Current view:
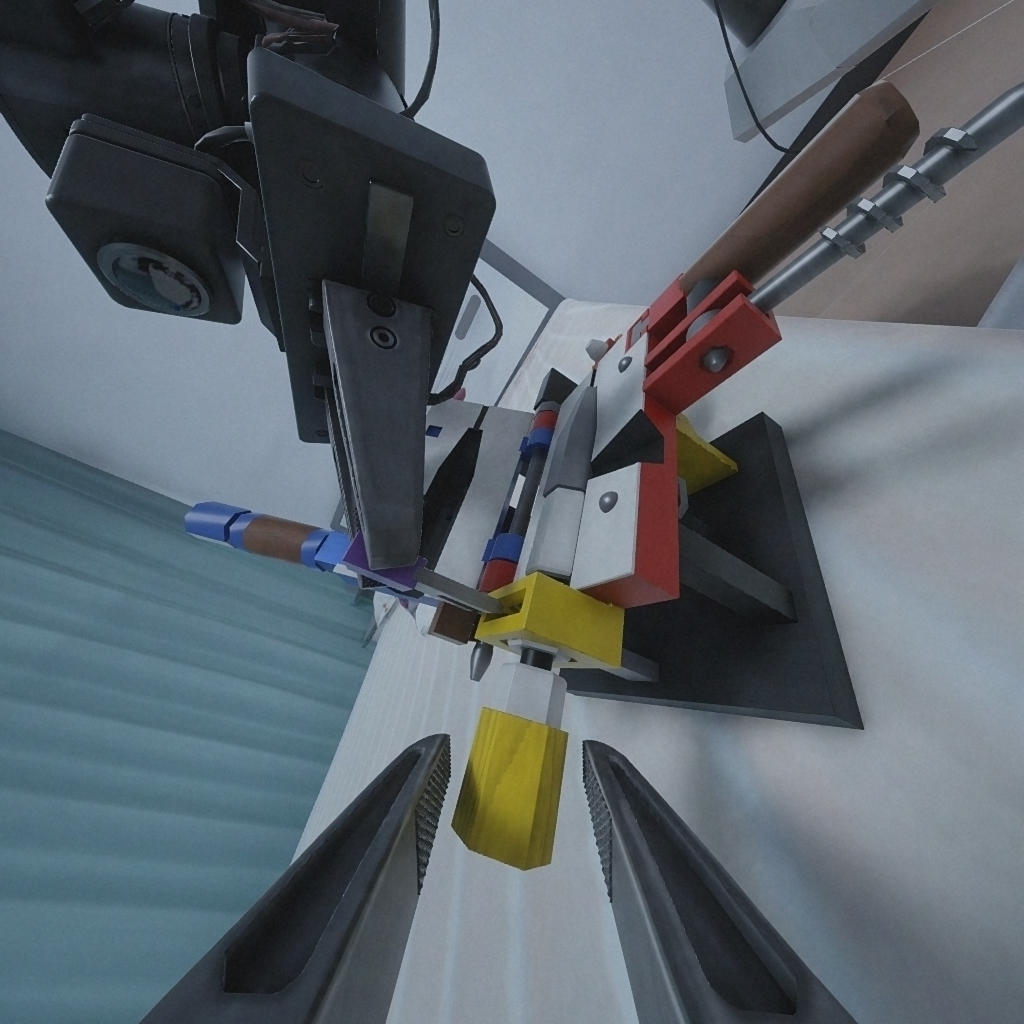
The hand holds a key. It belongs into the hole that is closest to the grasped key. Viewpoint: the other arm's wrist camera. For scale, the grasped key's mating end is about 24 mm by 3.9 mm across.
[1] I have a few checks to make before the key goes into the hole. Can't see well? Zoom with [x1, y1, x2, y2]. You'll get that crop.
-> [280, 420, 570, 710]
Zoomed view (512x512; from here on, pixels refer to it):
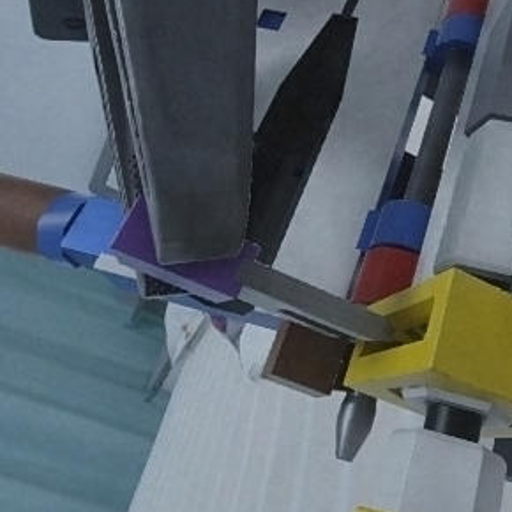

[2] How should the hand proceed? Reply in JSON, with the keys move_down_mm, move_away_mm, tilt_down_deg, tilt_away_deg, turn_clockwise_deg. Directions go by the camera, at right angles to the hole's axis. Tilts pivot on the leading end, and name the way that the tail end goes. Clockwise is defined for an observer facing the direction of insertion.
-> {"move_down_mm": -2.1, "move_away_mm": -6.6, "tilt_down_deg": 0, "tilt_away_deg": 0, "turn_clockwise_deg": -10}

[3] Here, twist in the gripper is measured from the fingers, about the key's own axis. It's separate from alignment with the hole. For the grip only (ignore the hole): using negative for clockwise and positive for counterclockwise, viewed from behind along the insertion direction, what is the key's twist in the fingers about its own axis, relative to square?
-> -9°

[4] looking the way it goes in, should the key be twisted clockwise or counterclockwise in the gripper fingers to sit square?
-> counterclockwise
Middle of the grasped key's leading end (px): (371, 334)
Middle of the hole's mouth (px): (393, 329)
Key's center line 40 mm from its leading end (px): (143, 238)
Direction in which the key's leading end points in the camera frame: [0.85, 0.45, 0.27]
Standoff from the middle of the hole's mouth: 0.0008 m
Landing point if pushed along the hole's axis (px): (375, 336)
